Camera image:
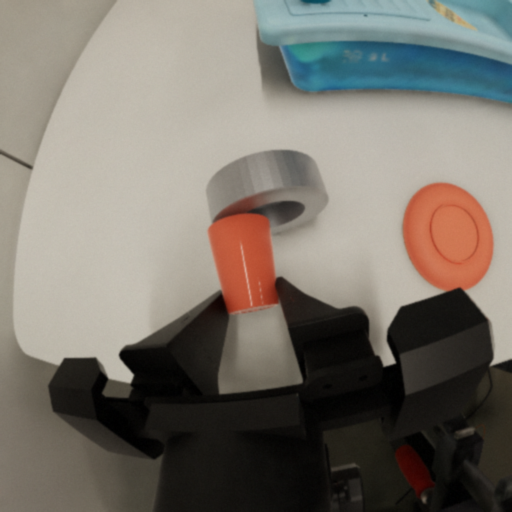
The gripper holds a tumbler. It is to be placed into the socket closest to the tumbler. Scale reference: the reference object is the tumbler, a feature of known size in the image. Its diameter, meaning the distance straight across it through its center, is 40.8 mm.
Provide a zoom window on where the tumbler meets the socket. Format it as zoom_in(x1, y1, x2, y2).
zoom_in(160, 140, 370, 350)
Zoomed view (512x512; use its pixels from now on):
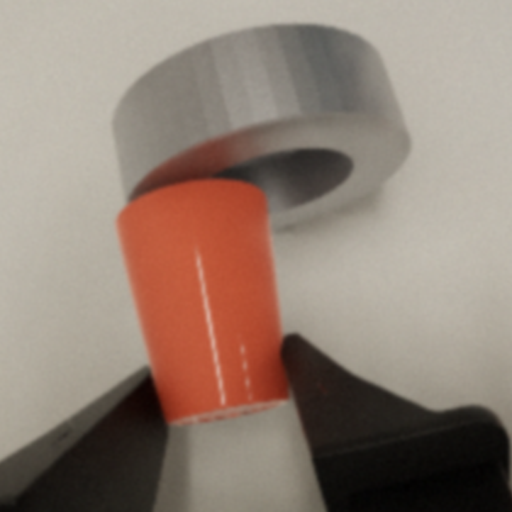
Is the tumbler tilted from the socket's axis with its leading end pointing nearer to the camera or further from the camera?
Further
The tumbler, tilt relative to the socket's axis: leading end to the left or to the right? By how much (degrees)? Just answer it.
Right, 2°
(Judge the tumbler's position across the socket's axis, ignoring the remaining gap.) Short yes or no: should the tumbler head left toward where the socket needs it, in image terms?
No
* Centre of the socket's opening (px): [272, 187]
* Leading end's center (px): [191, 214]
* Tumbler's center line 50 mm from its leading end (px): [226, 401]
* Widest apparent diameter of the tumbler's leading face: 154 px
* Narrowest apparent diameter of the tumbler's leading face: 60 px
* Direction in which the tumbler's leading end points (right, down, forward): [-0.19, -0.94, 0.28]
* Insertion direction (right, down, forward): [-0.22, -0.95, 0.22]
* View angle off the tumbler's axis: 67°
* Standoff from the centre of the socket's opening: 2.7 mm
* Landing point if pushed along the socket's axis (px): [189, 204]
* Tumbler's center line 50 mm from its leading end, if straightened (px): [232, 400]
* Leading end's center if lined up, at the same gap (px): [274, 196]
